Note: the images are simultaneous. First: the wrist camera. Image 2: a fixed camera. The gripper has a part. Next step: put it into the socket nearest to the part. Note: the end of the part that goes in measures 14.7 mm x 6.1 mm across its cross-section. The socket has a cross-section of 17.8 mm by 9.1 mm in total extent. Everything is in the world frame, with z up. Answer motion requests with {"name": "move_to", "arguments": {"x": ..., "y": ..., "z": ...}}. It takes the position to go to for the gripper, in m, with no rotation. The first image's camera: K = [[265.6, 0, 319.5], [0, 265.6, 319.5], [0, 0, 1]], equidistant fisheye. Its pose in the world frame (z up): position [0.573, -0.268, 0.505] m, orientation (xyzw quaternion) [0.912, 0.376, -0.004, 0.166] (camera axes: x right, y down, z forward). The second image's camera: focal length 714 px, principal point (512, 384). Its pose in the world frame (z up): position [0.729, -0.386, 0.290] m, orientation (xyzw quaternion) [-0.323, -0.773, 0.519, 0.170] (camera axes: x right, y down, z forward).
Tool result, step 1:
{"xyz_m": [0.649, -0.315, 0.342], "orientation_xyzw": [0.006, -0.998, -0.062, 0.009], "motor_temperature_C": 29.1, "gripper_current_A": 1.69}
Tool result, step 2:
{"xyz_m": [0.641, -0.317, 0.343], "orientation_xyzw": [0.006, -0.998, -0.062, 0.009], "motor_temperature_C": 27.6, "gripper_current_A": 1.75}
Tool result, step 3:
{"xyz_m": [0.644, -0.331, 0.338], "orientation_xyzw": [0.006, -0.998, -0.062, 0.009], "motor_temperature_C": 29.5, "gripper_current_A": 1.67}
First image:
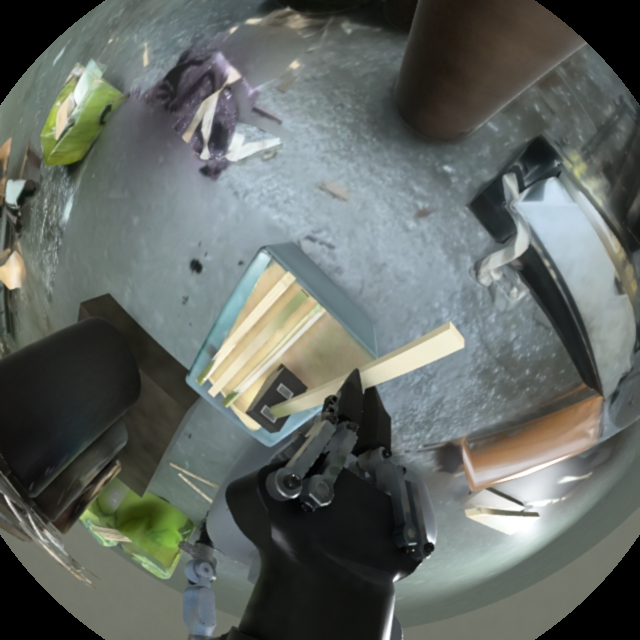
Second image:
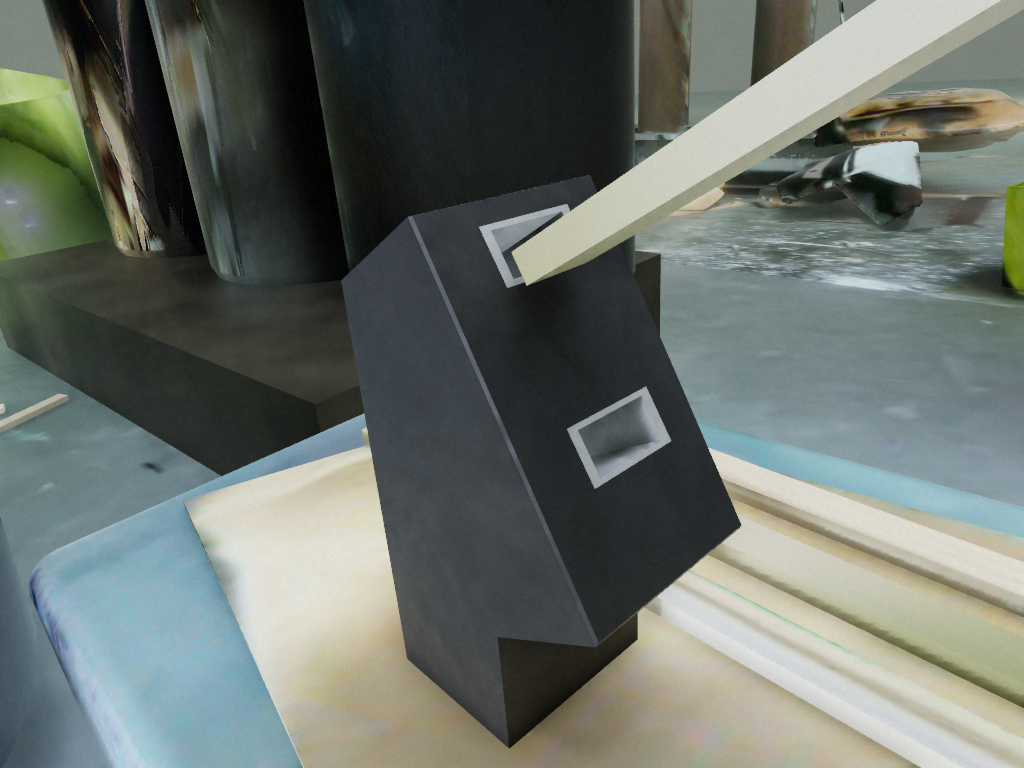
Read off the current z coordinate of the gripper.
0.338 m
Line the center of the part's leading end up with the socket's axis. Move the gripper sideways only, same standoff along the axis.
{"name": "move_to", "arguments": {"x": 0.641, "y": -0.333, "z": 0.341}}
